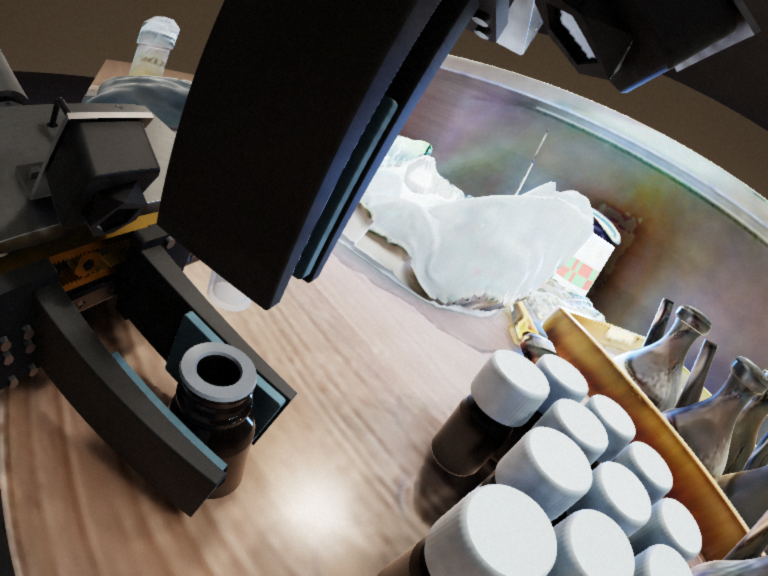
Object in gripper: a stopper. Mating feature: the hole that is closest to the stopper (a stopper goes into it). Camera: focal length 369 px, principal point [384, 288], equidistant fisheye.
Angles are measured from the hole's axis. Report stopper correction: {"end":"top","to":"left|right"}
{"end":"top","to":"left"}
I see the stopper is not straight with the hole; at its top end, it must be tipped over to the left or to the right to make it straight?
It must be tipped to the left.
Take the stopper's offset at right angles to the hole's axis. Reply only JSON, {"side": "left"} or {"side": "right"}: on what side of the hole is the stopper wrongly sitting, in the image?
{"side": "left"}
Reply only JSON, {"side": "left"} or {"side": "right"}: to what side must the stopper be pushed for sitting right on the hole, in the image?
{"side": "right"}
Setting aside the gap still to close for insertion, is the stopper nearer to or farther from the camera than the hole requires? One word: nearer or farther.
farther
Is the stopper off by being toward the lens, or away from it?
Away from the lens, 4.2 mm.
